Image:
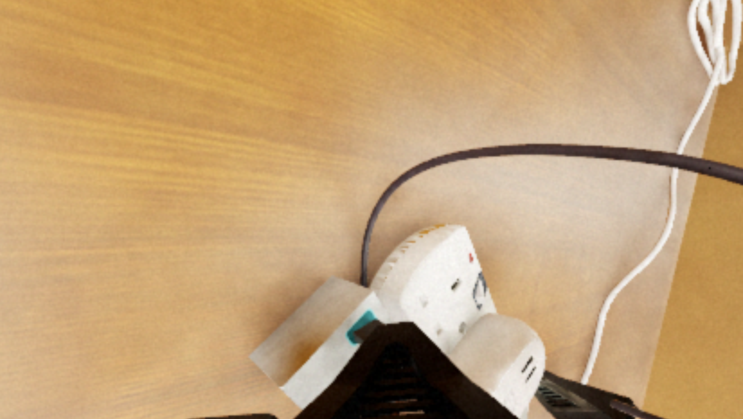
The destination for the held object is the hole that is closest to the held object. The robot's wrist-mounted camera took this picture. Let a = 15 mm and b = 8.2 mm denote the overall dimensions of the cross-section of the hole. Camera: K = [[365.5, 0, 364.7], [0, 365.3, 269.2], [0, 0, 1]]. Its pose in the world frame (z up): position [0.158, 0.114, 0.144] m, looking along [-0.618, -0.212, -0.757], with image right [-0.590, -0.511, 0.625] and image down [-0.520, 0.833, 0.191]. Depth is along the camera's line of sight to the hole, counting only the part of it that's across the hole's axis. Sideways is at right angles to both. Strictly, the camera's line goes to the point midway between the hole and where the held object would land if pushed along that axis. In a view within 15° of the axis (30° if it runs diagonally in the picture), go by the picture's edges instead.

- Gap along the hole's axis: 4.9 mm
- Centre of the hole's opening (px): (361,327)
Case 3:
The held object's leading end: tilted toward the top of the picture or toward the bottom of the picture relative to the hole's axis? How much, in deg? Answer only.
Up, 6°
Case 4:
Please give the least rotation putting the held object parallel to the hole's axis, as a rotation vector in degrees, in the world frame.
[6, 0, 0]
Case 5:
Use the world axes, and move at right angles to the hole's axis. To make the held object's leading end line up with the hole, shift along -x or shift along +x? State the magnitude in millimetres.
-x, 2.2 mm
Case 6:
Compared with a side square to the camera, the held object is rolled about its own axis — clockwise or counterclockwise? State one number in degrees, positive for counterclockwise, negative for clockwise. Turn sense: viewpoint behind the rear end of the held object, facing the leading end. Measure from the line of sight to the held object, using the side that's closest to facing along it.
-32
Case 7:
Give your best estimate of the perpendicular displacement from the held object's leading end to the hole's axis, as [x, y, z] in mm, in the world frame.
[-2.2, -0.4, 0.0]
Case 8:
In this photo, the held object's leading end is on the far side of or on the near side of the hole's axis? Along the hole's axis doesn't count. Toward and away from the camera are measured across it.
Near side
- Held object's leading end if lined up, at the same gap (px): (369,331)
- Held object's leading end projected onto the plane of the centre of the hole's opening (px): (358,325)
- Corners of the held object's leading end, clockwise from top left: (352,332), (376,318), (378,326), (355,341)
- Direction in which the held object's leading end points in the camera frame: [-0.58, -0.27, 0.77]
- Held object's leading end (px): (365,329)
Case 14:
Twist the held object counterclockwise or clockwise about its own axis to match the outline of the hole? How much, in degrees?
Counterclockwise, 16°
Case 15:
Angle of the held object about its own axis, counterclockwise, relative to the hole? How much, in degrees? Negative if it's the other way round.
-16
